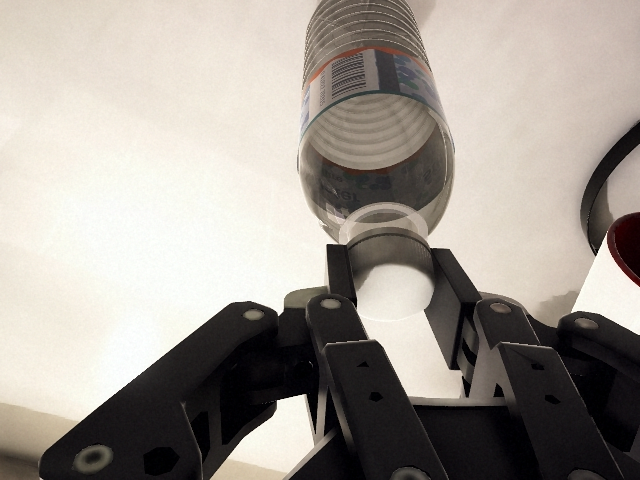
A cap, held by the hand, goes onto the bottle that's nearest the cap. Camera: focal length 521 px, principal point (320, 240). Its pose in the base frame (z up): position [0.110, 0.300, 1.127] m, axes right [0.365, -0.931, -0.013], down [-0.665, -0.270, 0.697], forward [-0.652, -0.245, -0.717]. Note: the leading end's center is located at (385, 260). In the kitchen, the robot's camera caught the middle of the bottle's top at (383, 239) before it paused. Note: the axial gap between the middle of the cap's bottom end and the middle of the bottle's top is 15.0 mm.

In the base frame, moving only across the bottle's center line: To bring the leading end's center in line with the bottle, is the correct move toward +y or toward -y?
-y

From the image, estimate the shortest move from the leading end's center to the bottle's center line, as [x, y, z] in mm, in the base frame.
[-4.2, -2.5, 0.0]

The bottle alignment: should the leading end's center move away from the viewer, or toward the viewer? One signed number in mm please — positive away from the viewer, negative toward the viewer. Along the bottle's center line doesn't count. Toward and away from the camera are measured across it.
4.9

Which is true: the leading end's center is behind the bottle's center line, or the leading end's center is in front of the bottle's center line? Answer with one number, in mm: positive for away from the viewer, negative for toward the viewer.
-4.9

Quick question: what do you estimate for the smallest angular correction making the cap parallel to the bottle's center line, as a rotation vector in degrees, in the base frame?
[0, 0, 0]

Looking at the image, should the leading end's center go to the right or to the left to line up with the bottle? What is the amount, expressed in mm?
0.0 mm

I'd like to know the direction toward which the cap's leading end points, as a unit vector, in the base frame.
[-0.01, 0.00, -1.00]

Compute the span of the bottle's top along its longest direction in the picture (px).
90 px

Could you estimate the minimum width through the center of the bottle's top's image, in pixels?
63 px

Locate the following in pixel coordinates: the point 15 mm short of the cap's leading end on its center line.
(389, 294)

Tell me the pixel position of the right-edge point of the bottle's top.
(428, 234)

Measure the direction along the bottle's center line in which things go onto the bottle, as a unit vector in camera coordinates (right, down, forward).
[0.01, -0.70, 0.72]

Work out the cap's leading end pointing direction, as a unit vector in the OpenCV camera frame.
[0.02, -0.69, 0.72]

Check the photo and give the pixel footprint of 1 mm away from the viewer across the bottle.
2.0

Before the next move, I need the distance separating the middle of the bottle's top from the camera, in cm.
18.9 cm

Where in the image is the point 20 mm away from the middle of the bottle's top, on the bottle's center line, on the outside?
(388, 281)

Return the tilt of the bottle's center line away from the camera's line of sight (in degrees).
44°

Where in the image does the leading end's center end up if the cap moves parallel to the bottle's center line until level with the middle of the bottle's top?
(382, 229)

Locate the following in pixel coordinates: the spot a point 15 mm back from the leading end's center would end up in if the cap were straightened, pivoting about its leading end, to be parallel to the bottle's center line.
(389, 295)

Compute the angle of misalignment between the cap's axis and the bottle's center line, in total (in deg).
0°
